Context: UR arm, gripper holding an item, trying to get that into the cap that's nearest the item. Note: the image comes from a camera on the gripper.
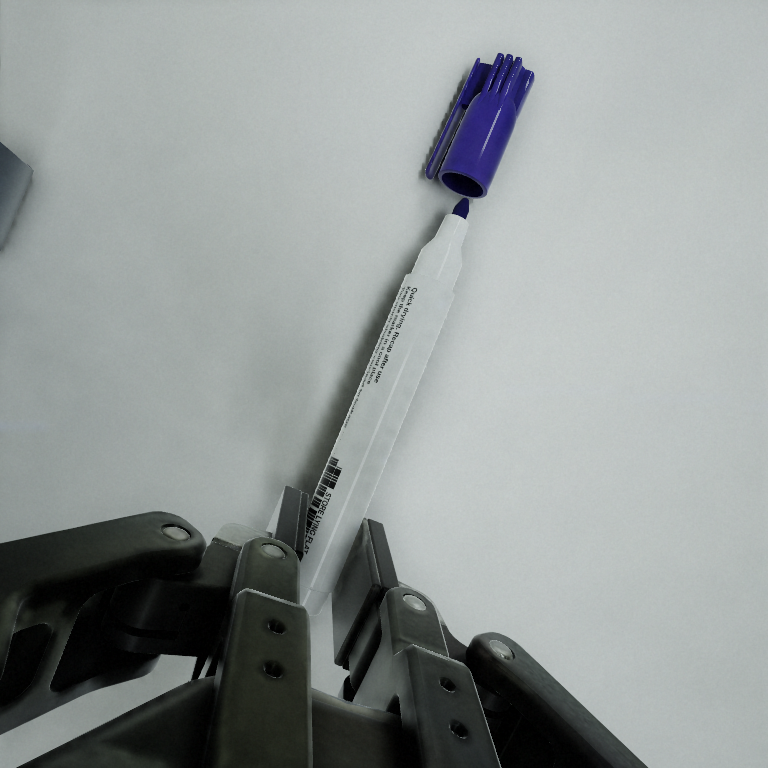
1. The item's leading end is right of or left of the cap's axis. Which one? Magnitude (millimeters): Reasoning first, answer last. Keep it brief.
Leading end at (466, 198), cap at (462, 185)
Gap along the axis ≈ 4.7 mm
Pushed straight in, it lands at (472, 183)
Its miss has a component of 8.8 px right
Scale that way ≈ 3.42 px/mm
Offset = 8.8 / 3.42 = 2.6 mm
Final answer: 2.6 mm right
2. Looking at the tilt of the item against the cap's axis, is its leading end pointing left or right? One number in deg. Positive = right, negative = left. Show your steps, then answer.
Leading end at (466, 198)
50 mm back along its center line: (401, 355)
If it were straight, that would be at (398, 356)
The difference has a component of 1.8 px right
At about 3.55 px/mm, that's 1.8 / 3.55 = 0.5 mm
Its back end leans asin(0.5 / 50) = 1° that way, so its leading end points left
Final answer: -1
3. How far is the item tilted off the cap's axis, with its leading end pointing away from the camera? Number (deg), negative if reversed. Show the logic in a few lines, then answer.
If it were straight, the item would be seen about 68° from end-on
It's seen about 63° from end-on
Its back end leans 68 - 63 = 5° toward the camera, so its leading end points away from the camera
Final answer: 5
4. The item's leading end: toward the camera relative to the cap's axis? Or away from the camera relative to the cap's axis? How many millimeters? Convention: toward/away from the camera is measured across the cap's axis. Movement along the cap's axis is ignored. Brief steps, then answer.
Leading end at (466, 198), cap at (462, 185)
Gap along the axis ≈ 4.7 mm
Pushed straight in, it lands at (472, 183)
Its miss has a component of 5.5 px toward the camera
Scale that way ≈ 1.44 px/mm
Offset = 5.5 / 1.44 = 3.8 mm
Final answer: 3.8 mm toward
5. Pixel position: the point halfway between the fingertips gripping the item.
(320, 536)
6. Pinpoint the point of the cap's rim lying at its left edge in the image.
(441, 176)
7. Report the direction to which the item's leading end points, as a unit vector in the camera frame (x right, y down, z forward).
[0.38, -0.92, 0.13]
